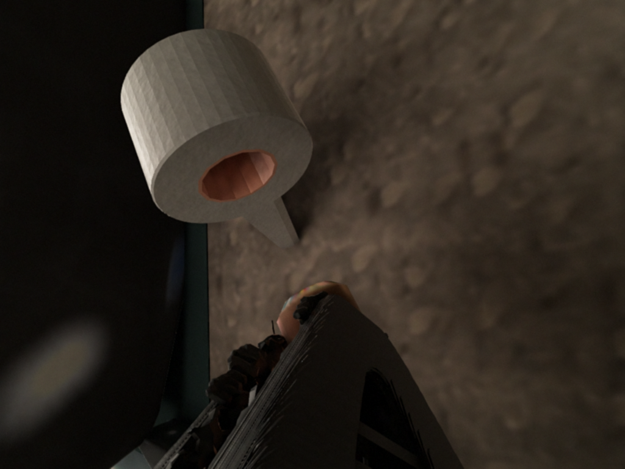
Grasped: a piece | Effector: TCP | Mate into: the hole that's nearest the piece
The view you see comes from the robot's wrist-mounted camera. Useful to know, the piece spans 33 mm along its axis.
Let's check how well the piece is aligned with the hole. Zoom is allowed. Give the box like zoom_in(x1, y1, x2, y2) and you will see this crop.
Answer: zoom_in(120, 70, 400, 350)
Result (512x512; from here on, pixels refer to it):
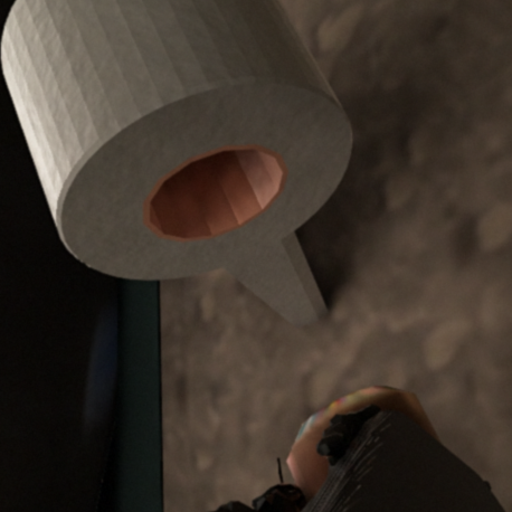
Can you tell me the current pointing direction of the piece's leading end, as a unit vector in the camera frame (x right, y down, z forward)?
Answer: [-0.43, -0.80, 0.42]
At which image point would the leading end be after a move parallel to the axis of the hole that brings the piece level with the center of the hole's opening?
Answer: [238, 187]
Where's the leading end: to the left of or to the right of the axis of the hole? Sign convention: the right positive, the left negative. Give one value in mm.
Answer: 3
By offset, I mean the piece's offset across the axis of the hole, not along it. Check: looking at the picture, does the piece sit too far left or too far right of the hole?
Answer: Too far right
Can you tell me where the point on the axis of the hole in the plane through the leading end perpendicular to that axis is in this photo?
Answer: [321, 422]
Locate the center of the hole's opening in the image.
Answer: [217, 196]
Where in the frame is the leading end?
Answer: [344, 411]
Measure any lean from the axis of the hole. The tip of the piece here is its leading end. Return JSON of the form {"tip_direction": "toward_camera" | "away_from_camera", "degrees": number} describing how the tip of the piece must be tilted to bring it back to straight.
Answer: {"tip_direction": "toward_camera", "degrees": 5}
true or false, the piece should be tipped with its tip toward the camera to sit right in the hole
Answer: true
